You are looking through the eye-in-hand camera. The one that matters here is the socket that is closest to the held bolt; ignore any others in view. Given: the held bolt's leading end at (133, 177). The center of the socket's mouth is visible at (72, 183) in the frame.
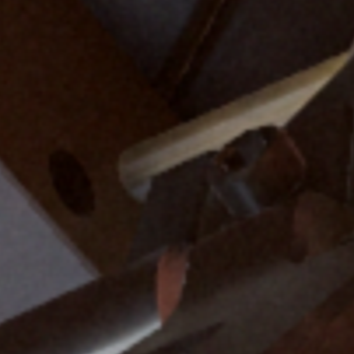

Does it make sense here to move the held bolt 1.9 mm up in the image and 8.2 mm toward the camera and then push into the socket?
No. Tilt the held bolt's tail end 3° up in the image and 5° away from the camera, pivoting on its leading end. Then make that move, and slide it straight in.
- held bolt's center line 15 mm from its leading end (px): (275, 115)
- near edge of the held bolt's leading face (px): (120, 184)
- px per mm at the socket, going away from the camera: 5.5
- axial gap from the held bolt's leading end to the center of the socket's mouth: 1.4 mm
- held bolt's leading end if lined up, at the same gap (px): (85, 176)
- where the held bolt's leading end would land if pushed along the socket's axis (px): (120, 183)
